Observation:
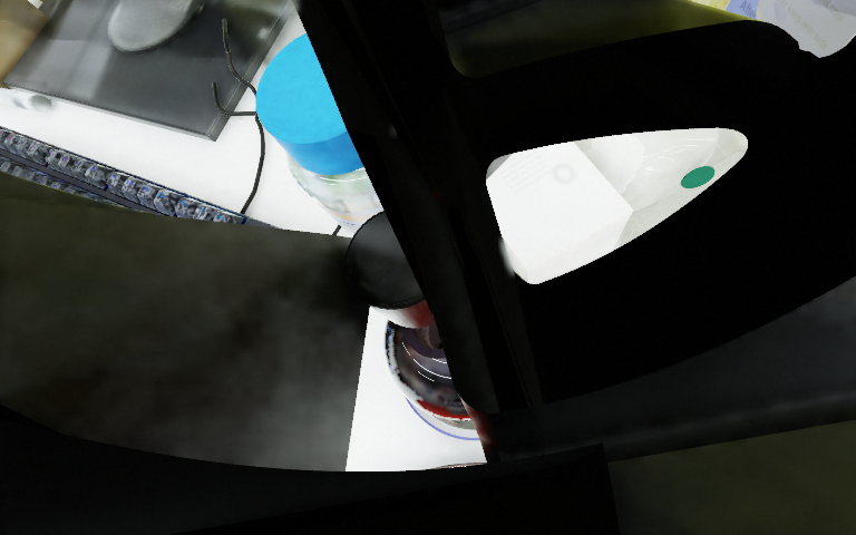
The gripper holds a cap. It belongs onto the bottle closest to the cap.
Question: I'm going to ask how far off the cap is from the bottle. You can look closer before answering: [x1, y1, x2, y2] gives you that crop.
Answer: [300, 180, 540, 420]
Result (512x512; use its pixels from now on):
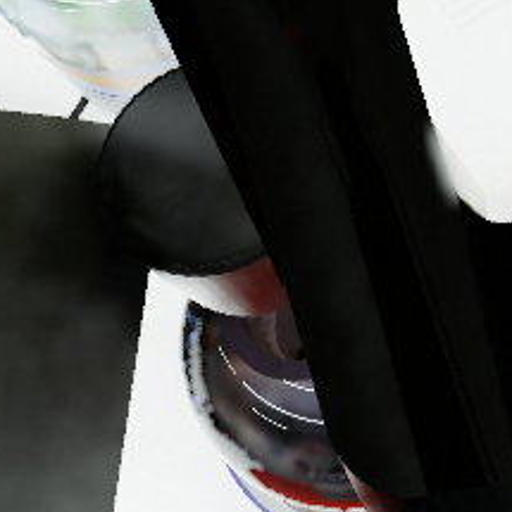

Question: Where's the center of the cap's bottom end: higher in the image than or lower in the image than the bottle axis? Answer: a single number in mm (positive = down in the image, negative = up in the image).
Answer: -9

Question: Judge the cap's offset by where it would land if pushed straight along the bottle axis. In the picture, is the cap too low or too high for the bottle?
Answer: It's too high in the picture.

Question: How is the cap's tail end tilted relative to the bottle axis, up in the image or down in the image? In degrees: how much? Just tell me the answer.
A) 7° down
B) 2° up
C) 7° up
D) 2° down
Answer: B

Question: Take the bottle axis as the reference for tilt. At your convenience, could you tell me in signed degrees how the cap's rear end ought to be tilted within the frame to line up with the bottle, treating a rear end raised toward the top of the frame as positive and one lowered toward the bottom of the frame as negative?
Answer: -2°

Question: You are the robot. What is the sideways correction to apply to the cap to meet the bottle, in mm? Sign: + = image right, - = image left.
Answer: +3 mm

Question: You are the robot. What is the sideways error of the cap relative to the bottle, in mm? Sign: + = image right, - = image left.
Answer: -3 mm

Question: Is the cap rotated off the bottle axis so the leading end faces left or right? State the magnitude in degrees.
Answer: 1° right
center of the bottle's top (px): (296, 299)
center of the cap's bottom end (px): (255, 216)
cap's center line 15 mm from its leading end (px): (221, 174)
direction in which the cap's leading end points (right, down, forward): [0.24, 0.35, 0.90]
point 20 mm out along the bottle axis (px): (262, 266)
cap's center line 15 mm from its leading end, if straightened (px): (224, 179)
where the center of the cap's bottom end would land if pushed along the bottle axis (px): (273, 237)
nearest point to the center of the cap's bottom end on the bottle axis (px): (279, 284)
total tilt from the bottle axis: 3°
